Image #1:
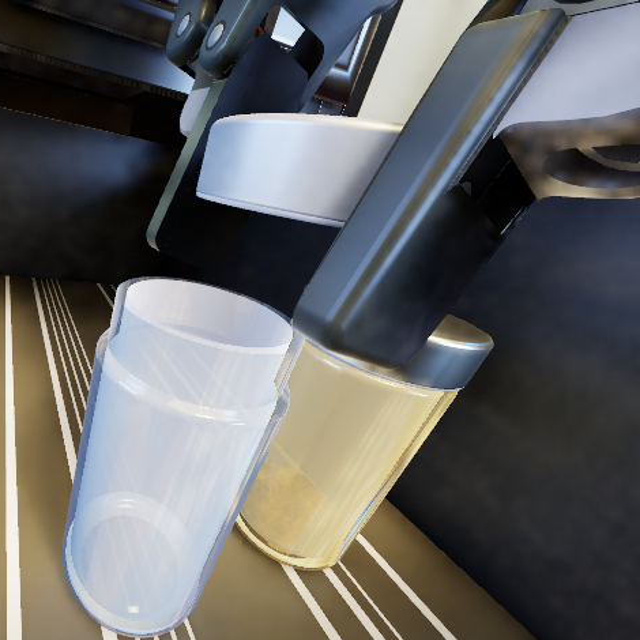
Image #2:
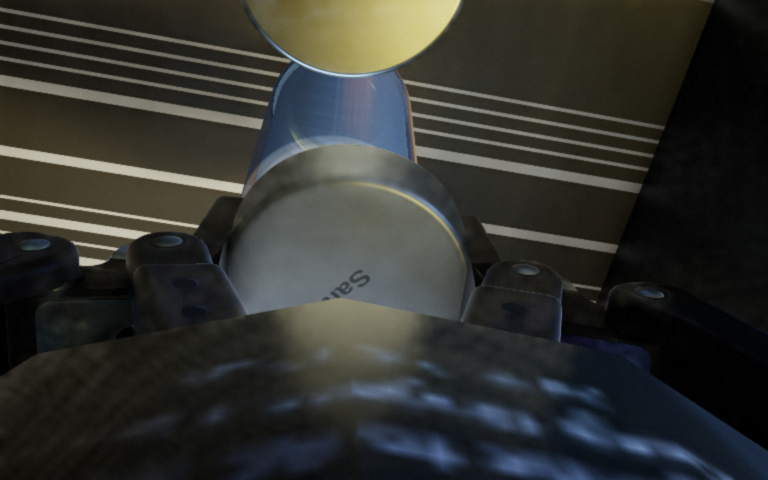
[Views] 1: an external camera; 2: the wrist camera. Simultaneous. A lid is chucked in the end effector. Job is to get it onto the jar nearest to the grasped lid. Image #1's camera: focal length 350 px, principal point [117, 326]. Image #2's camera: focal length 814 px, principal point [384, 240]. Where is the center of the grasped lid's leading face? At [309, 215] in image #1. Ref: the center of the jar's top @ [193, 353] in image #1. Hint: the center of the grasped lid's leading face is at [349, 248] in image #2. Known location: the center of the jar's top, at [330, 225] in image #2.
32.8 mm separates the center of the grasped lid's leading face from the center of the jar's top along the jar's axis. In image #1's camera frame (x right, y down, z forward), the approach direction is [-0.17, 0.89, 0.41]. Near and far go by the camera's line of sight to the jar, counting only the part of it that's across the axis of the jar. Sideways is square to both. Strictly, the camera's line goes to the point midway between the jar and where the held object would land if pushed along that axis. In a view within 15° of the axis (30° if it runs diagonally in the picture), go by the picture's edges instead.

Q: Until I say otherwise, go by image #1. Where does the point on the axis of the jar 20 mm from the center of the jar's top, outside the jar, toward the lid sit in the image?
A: [219, 268]
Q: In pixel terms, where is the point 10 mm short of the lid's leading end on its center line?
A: [330, 158]
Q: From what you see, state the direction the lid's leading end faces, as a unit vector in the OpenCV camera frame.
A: [-0.15, 0.90, 0.42]
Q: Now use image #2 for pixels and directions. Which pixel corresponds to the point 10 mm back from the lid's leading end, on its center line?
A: [347, 278]
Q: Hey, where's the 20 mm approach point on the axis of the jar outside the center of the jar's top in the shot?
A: [326, 272]
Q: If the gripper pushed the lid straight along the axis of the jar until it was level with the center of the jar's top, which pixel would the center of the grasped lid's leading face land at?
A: [352, 172]
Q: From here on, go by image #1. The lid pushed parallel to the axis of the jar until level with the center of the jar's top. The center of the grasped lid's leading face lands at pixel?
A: [252, 360]
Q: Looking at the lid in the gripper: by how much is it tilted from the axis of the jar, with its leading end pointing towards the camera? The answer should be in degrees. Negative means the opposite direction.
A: -1
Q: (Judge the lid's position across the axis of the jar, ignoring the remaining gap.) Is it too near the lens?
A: No
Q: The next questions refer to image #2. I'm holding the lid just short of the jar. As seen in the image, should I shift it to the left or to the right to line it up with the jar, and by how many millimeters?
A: To the left, 4.1 mm
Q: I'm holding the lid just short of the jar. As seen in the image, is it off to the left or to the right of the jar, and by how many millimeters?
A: To the right, 4.1 mm
